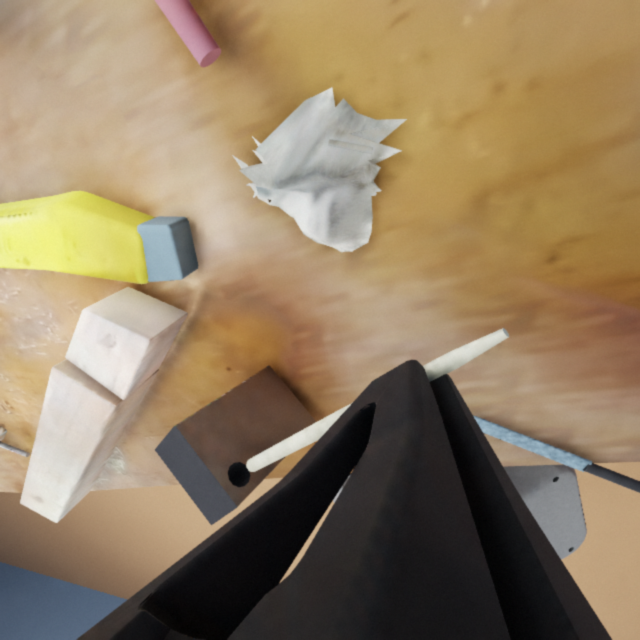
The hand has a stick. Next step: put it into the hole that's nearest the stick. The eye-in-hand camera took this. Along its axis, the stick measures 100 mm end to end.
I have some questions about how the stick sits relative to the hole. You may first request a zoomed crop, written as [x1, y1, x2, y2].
[210, 410, 310, 510]
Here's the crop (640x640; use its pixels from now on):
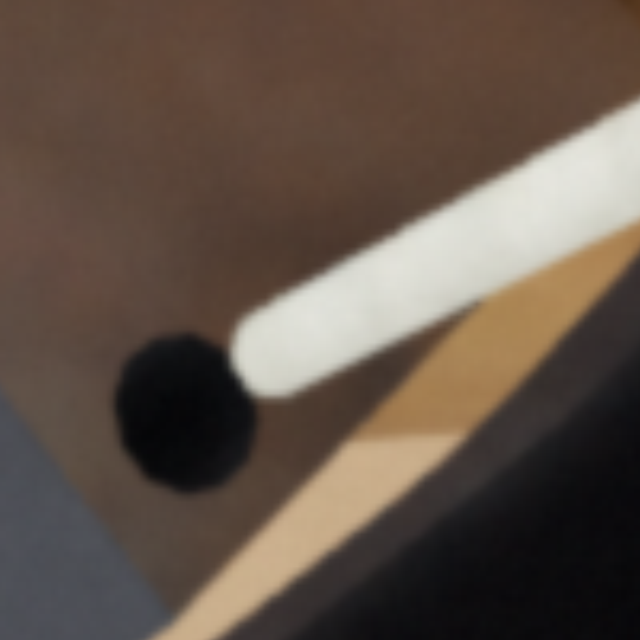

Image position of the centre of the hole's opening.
[187, 412]

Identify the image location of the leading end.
[270, 353]

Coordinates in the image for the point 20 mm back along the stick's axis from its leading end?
[462, 252]

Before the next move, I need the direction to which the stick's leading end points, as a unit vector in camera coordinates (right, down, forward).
[-0.61, 0.50, 0.62]

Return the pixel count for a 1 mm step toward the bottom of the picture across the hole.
17.4

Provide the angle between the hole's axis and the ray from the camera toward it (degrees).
33

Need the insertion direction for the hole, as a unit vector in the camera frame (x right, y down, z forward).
[-0.58, 0.60, 0.55]

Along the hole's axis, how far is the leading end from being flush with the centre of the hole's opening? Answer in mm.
9.5 mm

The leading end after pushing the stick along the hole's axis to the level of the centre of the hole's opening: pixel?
[192, 415]

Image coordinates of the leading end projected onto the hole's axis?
[264, 350]

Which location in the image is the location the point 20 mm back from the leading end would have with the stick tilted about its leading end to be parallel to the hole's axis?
[455, 206]

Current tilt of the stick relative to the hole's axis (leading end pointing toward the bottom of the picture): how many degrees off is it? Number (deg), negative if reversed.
-6

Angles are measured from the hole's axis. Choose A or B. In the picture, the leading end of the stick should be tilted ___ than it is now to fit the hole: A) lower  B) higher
A

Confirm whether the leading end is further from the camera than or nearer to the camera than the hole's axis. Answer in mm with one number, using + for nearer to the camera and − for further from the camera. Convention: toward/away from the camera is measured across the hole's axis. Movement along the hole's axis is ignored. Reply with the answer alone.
-0.2

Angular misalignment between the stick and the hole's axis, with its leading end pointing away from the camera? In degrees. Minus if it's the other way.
3

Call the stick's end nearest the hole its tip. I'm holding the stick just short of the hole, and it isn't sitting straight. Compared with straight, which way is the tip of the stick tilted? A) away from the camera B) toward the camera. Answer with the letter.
A
